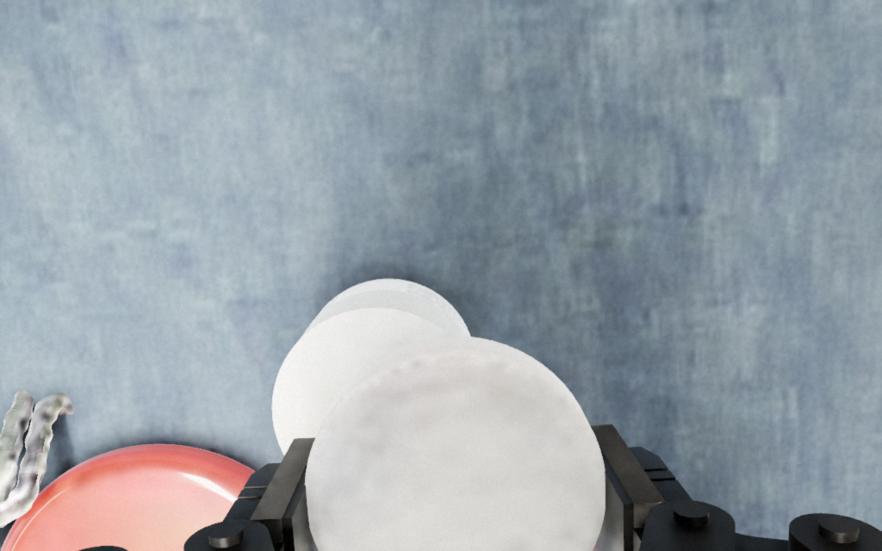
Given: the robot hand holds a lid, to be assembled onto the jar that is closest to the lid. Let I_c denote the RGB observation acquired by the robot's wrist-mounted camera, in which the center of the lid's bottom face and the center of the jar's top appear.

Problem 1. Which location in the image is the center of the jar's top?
(377, 411)
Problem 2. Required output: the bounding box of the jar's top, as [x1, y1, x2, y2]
[271, 306, 483, 511]
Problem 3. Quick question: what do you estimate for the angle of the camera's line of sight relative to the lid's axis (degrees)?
25°
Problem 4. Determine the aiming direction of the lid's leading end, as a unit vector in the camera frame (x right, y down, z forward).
[0.00, -0.18, 0.98]
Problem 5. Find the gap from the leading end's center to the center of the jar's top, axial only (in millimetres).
33 mm
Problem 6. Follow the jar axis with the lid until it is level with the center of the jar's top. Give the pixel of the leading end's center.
(451, 411)
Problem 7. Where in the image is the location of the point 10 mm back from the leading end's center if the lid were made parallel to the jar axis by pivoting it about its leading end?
(455, 496)
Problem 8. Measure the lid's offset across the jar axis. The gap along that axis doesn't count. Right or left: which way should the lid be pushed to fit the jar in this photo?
It should be pushed to the left.
